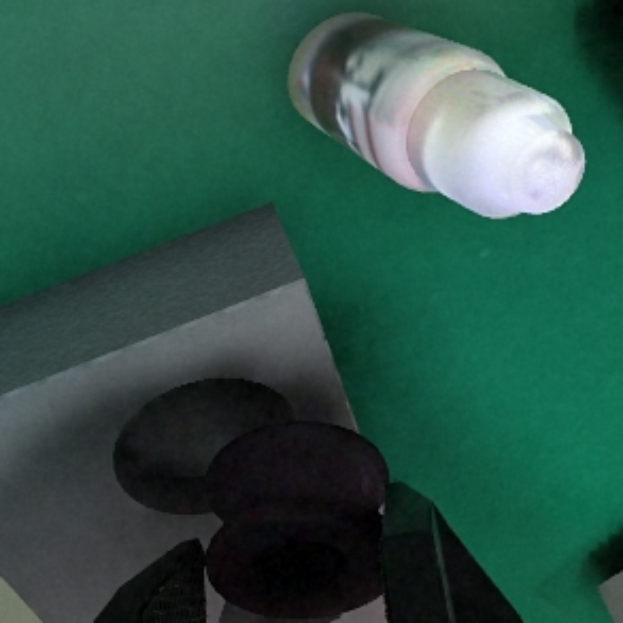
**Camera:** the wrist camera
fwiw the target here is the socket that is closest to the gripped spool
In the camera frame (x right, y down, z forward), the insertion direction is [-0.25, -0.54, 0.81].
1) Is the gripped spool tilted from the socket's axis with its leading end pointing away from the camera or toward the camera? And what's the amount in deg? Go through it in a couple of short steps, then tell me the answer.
Leading end at (297, 482)
10 mm back along its center line: (300, 532)
If it were straight, that would be at (312, 528)
The difference has a component of 1.1 px away from the camera
At about 3.57 px/mm, that's 1.1 / 3.57 = 0.3 mm
Its back end leans asin(0.3 / 10) = 2° that way, so its leading end points toward the camera
=> Toward, 2°

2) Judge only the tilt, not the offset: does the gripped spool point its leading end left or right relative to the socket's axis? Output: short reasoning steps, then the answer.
Leading end at (297, 482)
10 mm back along its center line: (300, 532)
If it were straight, that would be at (312, 528)
The difference has a component of 12.1 px left
At about 5.91 px/mm, that's 12.1 / 5.91 = 2.0 mm
Its back end leans asin(2.0 / 10) = 12° that way, so its leading end points right
=> Right

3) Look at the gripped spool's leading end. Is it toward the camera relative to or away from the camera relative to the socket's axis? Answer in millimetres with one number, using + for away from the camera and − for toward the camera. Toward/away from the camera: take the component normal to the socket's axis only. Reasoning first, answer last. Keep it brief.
Leading end at (297, 482), socket at (208, 450)
Gap along the axis ≈ 14.4 mm
Pushed straight in, it lands at (279, 423)
Its miss has a component of 5.2 px toward the camera
Scale that way ≈ 3.53 px/mm
Offset = 5.2 / 3.53 = 1.5 mm
=> -1.5

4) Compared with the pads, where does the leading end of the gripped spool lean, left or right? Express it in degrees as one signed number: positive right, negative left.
+3

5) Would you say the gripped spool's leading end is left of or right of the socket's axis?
Right

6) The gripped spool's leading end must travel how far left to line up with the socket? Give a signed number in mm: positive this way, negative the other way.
+14.2

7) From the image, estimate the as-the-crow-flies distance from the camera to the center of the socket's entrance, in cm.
17.1 cm

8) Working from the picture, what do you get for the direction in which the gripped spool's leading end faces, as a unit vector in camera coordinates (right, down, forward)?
[-0.05, -0.60, 0.80]

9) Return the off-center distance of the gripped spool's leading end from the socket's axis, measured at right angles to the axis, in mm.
14.3 mm
